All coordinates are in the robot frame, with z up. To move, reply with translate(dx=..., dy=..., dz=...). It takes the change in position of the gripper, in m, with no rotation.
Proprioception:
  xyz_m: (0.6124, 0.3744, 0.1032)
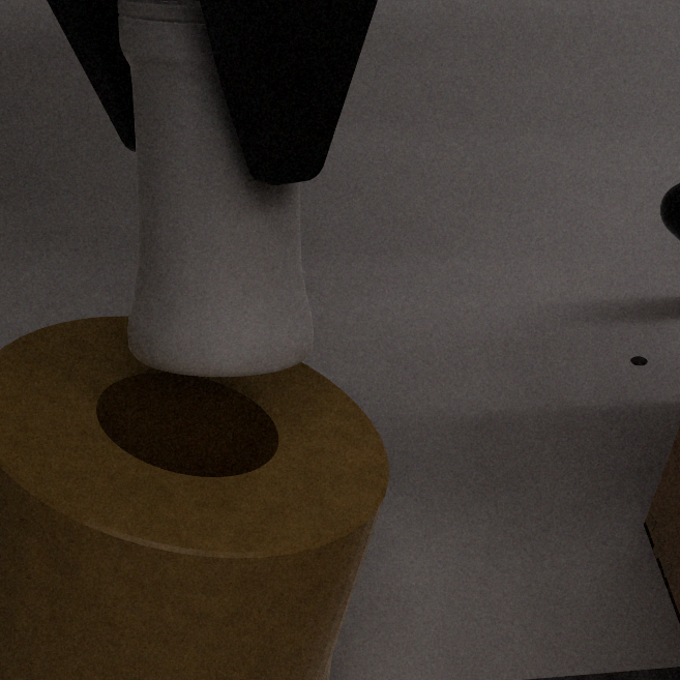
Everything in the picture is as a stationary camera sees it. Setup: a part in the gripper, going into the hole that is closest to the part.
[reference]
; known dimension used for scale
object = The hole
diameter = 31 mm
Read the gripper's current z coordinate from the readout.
0.1032
